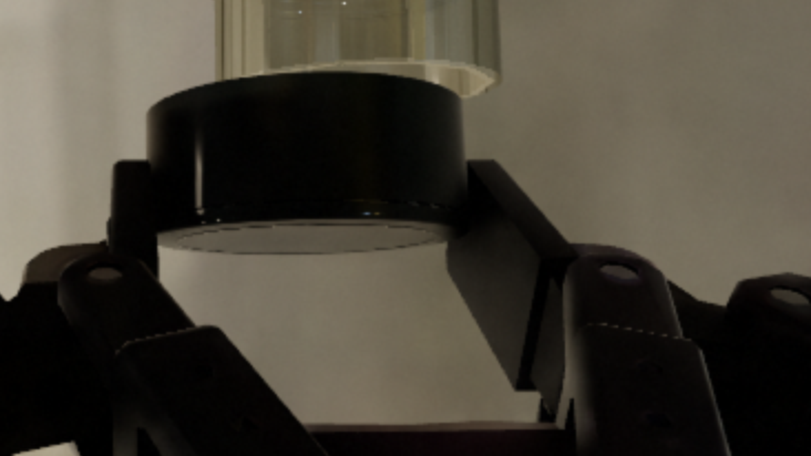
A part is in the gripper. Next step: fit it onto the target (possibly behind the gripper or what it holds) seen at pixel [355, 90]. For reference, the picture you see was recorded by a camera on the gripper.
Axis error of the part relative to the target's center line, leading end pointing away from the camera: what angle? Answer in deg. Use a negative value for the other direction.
4.1
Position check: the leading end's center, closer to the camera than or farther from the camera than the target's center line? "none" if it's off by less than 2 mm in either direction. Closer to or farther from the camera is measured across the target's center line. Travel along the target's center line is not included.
Closer
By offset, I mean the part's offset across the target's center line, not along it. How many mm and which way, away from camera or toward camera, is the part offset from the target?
8.9 mm toward the camera.
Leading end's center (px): (300,114)
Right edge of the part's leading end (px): (461,106)
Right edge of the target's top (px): (493,84)
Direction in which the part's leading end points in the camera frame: [-0.01, -0.99, 0.17]
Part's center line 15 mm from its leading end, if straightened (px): (302,200)
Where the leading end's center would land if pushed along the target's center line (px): (299,83)
